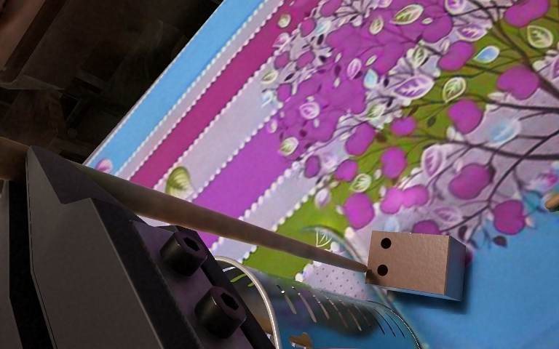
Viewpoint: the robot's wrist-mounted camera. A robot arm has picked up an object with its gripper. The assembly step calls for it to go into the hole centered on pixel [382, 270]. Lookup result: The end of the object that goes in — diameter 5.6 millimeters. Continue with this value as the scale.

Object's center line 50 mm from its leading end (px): (335, 260)
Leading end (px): (364, 269)
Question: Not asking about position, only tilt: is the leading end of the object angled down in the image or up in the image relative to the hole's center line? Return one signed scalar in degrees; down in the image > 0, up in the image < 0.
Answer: -1
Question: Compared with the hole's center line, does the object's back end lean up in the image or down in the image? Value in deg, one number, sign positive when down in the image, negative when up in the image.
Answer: 1
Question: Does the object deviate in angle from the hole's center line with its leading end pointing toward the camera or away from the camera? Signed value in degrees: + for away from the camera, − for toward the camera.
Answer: 11
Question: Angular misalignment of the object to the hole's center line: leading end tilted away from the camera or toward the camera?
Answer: Away
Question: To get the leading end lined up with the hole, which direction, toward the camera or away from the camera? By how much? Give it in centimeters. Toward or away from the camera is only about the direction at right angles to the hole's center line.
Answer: Toward, 0.9 cm
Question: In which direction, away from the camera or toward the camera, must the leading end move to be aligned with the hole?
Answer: Toward
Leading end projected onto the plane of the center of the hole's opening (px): (367, 270)
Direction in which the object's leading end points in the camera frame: [0.46, 0.27, 0.85]
